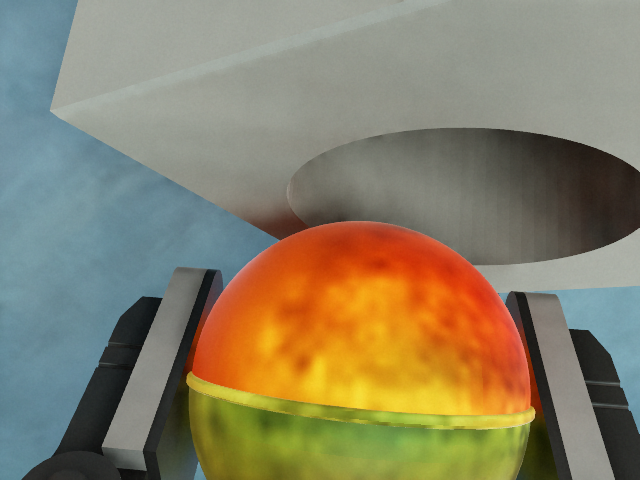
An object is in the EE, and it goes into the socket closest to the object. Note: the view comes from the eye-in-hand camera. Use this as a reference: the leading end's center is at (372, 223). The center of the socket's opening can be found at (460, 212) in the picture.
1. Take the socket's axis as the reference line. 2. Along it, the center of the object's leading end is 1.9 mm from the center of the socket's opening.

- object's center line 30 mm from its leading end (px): (354, 427)
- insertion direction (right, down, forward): [0.10, -0.94, 0.32]
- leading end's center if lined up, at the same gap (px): (460, 224)
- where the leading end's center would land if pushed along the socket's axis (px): (373, 211)
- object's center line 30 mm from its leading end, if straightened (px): (355, 430)

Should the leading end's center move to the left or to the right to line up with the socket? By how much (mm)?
right, 12.8 mm

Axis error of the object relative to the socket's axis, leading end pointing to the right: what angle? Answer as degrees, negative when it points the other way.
1

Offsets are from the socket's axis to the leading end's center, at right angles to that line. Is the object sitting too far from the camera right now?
Yes

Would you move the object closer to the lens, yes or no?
Yes

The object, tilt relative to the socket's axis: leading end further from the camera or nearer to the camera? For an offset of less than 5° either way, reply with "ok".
nearer

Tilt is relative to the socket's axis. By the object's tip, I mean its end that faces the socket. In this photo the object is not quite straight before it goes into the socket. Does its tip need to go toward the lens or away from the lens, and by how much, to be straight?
Away from the lens, 13°
